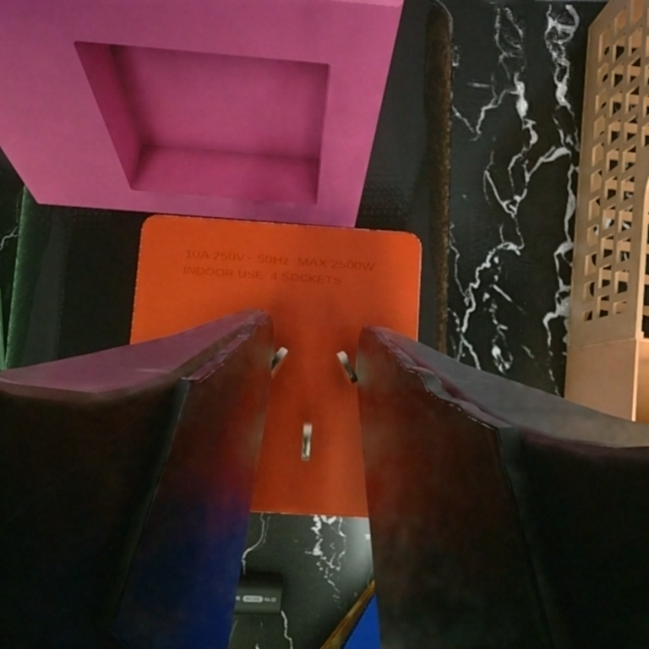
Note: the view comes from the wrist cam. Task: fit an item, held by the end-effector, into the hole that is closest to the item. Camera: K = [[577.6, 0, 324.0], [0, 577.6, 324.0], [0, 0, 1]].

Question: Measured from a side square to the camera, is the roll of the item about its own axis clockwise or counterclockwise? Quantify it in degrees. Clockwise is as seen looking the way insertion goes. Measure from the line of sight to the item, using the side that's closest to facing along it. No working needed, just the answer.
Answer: 3° counterclockwise
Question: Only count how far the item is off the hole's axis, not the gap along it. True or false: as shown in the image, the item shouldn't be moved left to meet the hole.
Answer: False
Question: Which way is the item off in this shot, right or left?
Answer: It's off to the right.
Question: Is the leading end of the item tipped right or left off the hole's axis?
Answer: left
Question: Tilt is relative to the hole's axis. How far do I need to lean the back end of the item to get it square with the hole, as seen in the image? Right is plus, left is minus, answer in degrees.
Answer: -2°
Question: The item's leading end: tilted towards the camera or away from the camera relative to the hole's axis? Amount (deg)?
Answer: 17° towards
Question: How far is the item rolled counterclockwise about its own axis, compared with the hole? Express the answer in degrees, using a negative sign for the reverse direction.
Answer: 1
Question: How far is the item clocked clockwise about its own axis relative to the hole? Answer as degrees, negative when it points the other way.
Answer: -1
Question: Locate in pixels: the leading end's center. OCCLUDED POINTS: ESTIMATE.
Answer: (287, 253)
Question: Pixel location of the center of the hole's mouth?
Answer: (215, 136)
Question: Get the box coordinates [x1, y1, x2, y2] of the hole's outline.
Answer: [72, 40, 331, 204]
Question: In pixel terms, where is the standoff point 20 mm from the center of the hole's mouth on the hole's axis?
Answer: (207, 195)
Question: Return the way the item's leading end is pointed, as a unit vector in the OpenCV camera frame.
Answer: [0.06, -0.99, 0.11]
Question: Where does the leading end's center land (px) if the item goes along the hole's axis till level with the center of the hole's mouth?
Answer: (296, 144)
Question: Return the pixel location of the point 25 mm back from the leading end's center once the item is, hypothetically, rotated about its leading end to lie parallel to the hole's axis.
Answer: (280, 341)
